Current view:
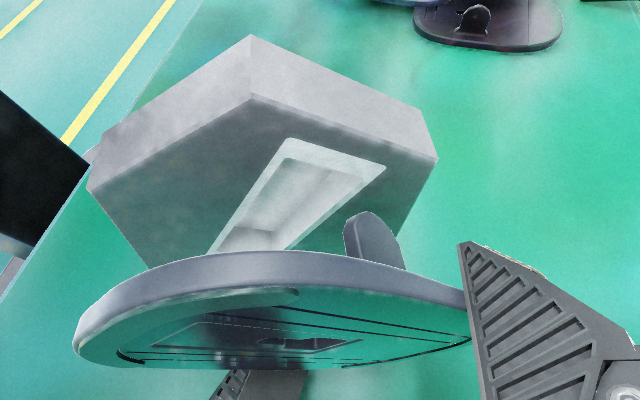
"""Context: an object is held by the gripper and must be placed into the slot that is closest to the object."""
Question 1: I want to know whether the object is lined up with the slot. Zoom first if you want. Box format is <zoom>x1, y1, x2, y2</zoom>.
<zoom>100, 10, 490, 400</zoom>
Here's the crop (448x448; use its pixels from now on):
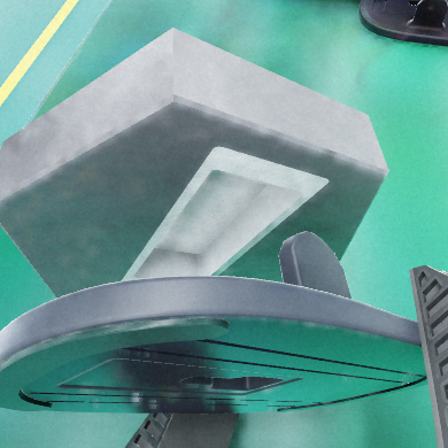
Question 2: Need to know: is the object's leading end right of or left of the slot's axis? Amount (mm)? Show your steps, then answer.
Leading end at (228, 278), slot at (205, 241)
Gap along the axis ≈ 14.3 mm
Pushed straight in, it lands at (225, 235)
Its miss has a component of 20.0 px right
Scale that way ≈ 3.17 px/mm
Offset = 20.0 / 3.17 = 6.3 mm
Answer: Right, 6.3 mm
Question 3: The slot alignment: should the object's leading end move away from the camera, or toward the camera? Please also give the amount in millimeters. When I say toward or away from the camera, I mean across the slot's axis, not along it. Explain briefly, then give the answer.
Leading end at (228, 278), slot at (205, 241)
Gap along the axis ≈ 14.3 mm
Pushed straight in, it lands at (225, 235)
Its miss has a component of 4.3 px toward the camera
Scale that way ≈ 1.46 px/mm
Offset = 4.3 / 1.46 = 2.9 mm
Answer: Away, 2.9 mm
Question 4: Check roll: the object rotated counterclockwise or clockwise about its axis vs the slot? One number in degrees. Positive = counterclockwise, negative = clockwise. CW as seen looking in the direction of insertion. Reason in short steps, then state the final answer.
Across its leading end, its midline runs from (216, 274) to (240, 282)
Matched to the slot, that would run from (213, 276) to (242, 280)
So it's rolled about 15° clockwise
Answer: -15
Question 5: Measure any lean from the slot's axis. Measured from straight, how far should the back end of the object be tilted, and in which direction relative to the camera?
4°, away from the camera
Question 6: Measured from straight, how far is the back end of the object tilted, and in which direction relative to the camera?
4°, toward the camera
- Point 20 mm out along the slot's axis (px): (208, 302)
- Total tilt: 4 degrees
